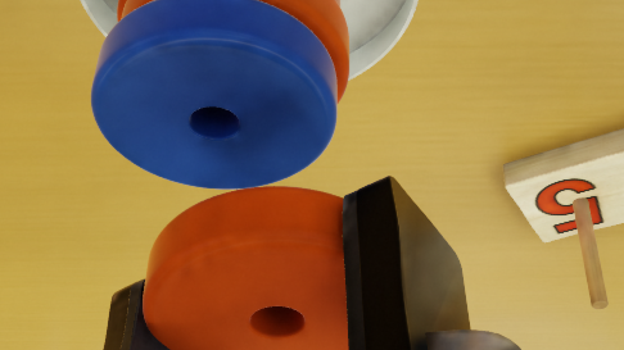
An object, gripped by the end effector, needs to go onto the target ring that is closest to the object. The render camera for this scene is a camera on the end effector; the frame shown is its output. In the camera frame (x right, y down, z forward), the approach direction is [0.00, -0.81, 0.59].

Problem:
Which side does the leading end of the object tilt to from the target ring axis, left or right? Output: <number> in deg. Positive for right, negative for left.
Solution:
-1
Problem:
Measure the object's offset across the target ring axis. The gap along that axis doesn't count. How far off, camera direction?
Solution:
7.7 mm too far from the camera.
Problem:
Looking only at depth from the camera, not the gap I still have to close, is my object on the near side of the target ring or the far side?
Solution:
It's on the far side.
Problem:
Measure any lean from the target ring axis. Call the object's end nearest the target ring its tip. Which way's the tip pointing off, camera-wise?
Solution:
Away from the camera.
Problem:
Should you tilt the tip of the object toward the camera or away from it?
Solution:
toward
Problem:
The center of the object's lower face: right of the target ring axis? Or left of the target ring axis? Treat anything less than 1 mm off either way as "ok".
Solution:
Right
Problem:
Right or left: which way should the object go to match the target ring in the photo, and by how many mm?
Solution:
Left, 11.0 mm
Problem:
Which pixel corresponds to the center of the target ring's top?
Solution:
(214, 124)
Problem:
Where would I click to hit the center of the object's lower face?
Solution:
(278, 266)
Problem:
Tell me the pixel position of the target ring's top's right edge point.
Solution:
(335, 133)
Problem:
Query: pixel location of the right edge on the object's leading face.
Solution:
(402, 272)
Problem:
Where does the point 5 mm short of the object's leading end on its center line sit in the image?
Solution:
(277, 294)
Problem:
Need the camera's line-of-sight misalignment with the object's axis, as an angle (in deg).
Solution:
53
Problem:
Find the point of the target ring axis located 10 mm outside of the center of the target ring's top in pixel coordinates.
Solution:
(209, 177)
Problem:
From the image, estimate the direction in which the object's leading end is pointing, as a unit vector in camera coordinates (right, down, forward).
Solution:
[-0.03, -0.73, 0.68]
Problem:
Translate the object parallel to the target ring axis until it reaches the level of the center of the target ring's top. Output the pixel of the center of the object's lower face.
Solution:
(282, 159)
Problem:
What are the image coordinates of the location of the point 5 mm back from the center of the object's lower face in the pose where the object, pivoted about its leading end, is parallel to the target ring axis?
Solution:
(276, 296)
